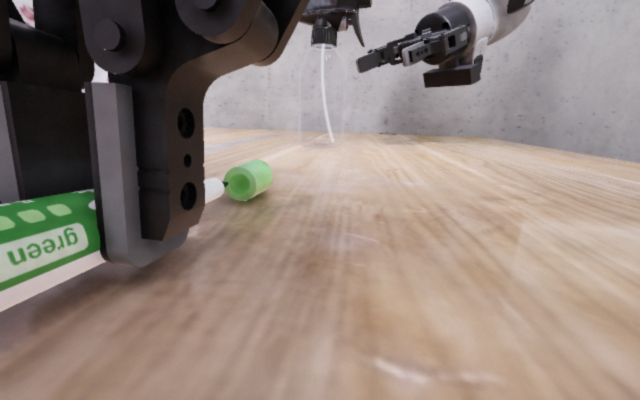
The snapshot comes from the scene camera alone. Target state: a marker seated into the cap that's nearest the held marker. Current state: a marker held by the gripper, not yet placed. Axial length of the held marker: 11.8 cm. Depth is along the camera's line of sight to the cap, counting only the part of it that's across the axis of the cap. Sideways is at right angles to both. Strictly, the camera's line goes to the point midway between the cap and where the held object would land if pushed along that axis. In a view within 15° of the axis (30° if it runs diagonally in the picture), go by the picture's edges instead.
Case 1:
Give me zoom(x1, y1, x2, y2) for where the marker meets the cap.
zoom(180, 140, 280, 240)
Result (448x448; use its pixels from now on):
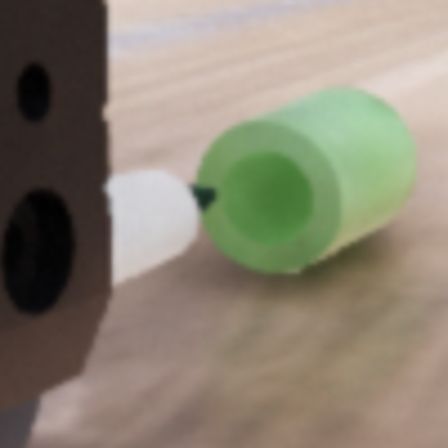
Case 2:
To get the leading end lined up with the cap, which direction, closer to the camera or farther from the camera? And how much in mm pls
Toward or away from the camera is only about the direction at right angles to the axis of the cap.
closer, 1.2 mm
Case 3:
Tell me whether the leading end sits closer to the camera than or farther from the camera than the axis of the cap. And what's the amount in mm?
farther, 1.2 mm
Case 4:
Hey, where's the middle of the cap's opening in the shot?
[267, 198]
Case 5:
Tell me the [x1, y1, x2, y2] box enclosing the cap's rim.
[222, 150, 313, 244]
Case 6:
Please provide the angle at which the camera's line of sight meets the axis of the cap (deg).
26°
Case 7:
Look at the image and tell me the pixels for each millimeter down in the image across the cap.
10.1
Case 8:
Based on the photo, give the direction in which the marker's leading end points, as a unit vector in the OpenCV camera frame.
[0.18, -0.20, 0.96]
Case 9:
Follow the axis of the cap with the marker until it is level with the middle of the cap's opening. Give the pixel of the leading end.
[246, 179]
